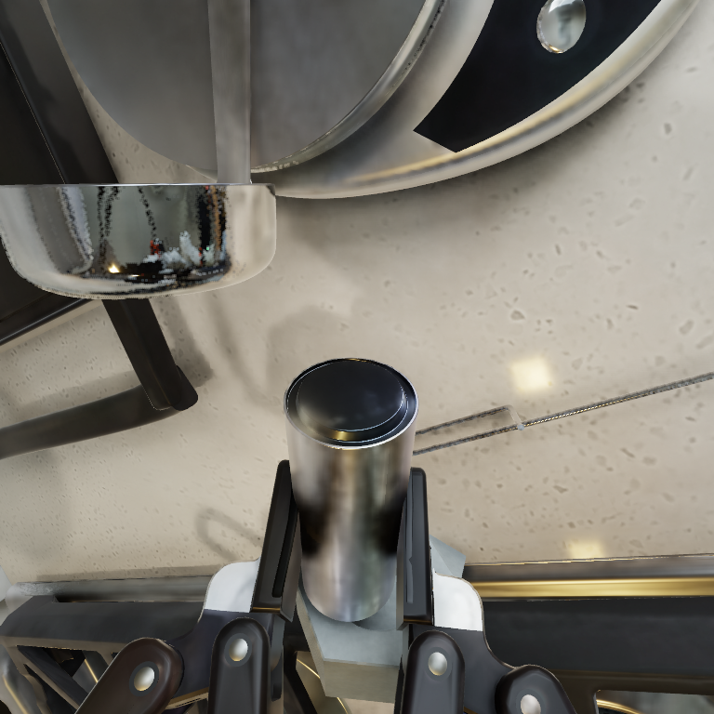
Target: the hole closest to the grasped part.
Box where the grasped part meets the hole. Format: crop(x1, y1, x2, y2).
crop(210, 330, 560, 680)
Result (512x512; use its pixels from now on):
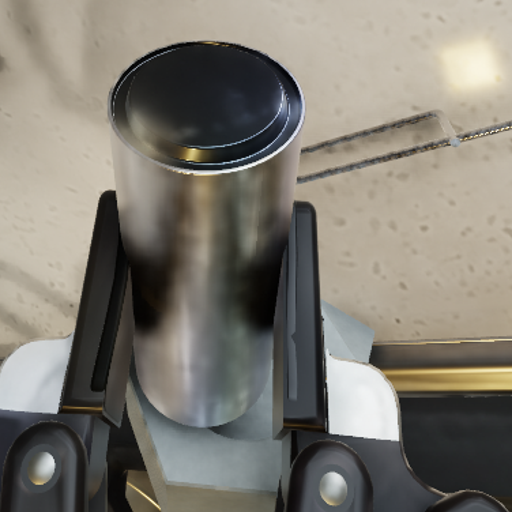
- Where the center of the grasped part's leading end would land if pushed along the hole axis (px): (203, 366)
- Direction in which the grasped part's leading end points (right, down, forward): [-0.02, 0.80, 0.60]
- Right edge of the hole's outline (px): (312, 370)
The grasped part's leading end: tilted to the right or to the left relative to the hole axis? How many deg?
0.1° left
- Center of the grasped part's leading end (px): (203, 354)
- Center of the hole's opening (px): (243, 366)
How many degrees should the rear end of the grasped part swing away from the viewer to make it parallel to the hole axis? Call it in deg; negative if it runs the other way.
+0.7
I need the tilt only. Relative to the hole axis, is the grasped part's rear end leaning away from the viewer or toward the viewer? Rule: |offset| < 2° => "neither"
neither
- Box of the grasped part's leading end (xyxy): [135, 293, 270, 427]
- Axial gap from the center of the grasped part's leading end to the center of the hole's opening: 5.4 mm
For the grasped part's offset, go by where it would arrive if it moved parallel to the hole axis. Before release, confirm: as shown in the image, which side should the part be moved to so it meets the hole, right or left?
Right
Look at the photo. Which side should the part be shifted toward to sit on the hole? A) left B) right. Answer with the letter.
B
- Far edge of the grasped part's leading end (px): (207, 293)
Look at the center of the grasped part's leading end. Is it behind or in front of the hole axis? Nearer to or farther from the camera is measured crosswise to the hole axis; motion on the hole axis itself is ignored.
In front
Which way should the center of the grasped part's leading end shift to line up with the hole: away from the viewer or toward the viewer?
Away
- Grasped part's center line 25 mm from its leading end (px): (204, 293)
